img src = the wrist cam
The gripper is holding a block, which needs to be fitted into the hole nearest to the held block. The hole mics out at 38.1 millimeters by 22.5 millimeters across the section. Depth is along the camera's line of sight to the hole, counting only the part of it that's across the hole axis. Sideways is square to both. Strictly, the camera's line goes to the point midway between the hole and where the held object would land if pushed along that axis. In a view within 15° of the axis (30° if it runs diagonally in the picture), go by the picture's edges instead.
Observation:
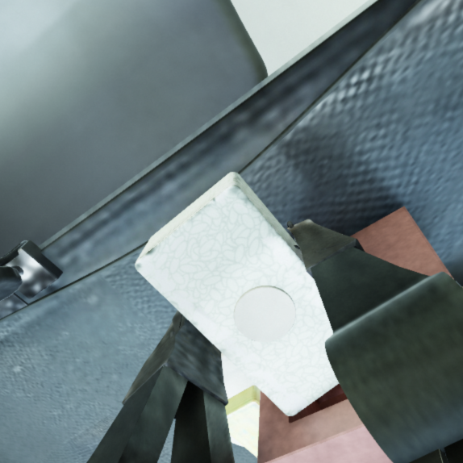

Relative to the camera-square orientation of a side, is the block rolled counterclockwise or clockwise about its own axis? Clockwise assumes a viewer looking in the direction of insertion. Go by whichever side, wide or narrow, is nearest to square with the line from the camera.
Clockwise

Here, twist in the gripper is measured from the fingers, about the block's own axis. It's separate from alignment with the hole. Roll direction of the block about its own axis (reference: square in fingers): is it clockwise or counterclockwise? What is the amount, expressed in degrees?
Counterclockwise, 7°

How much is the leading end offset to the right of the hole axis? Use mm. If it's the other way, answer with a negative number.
-0.4

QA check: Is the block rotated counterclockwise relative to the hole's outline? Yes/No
Yes

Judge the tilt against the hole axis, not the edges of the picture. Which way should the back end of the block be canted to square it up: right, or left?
It should be canted right.

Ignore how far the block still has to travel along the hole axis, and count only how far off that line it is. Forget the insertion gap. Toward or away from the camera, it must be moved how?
Toward the camera

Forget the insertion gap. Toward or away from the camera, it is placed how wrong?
Too far away from the camera

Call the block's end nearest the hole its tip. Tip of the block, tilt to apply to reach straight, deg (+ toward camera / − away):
-6°

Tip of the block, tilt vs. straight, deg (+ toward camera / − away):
6°

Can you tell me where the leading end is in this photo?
(327, 366)

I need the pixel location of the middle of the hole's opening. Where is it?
(334, 373)

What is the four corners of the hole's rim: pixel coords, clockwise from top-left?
(286, 369), (377, 326), (395, 378), (288, 423)

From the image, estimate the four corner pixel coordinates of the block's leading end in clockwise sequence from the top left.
(282, 376), (360, 319), (380, 354), (290, 419)

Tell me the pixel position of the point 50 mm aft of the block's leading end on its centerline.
(229, 264)

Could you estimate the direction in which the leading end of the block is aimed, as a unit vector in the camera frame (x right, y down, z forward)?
[0.63, 0.72, 0.29]

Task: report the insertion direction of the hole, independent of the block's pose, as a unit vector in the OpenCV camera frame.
[0.58, 0.72, 0.38]

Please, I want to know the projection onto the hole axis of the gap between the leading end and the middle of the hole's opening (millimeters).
2.4 mm

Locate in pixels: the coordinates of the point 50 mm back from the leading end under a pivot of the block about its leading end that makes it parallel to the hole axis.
(238, 265)

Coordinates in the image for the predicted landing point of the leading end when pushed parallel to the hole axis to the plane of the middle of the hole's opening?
(330, 370)

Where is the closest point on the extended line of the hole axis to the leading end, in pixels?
(331, 369)

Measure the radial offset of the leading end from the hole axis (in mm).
2.2 mm
